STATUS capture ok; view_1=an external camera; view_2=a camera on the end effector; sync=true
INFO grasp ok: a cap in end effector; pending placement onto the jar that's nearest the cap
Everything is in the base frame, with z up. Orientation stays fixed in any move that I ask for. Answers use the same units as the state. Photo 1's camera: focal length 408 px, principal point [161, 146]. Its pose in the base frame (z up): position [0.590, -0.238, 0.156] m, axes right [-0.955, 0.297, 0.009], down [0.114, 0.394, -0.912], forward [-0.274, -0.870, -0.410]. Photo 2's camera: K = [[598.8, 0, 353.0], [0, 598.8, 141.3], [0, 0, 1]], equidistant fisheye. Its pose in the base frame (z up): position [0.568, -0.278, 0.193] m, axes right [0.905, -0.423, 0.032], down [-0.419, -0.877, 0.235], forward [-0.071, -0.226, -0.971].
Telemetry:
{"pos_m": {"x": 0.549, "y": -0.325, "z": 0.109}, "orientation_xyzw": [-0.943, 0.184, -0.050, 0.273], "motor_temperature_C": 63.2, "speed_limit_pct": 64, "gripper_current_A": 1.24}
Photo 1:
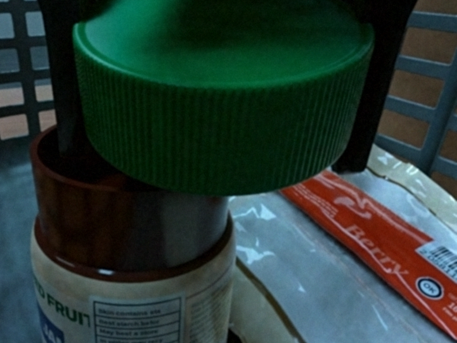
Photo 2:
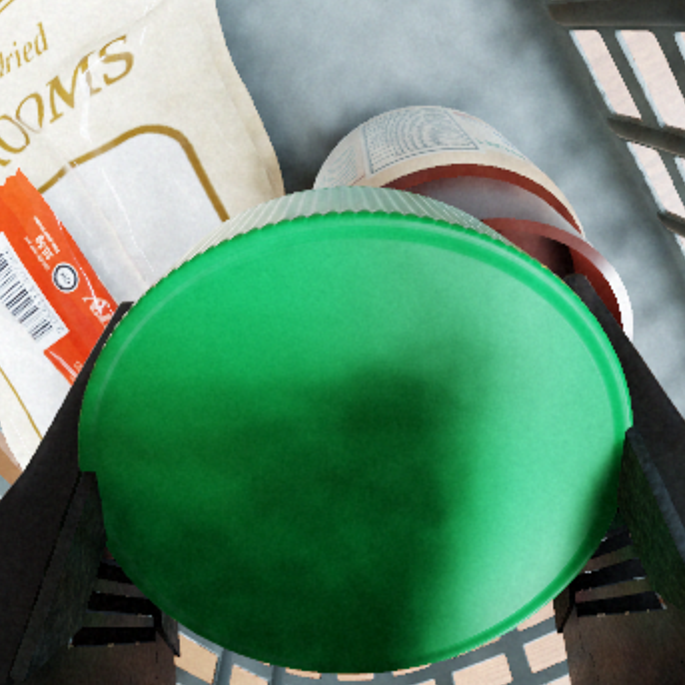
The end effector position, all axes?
{"x": 0.549, "y": -0.325, "z": 0.109}
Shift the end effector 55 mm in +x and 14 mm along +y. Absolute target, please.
{"x": 0.604, "y": -0.311, "z": 0.109}
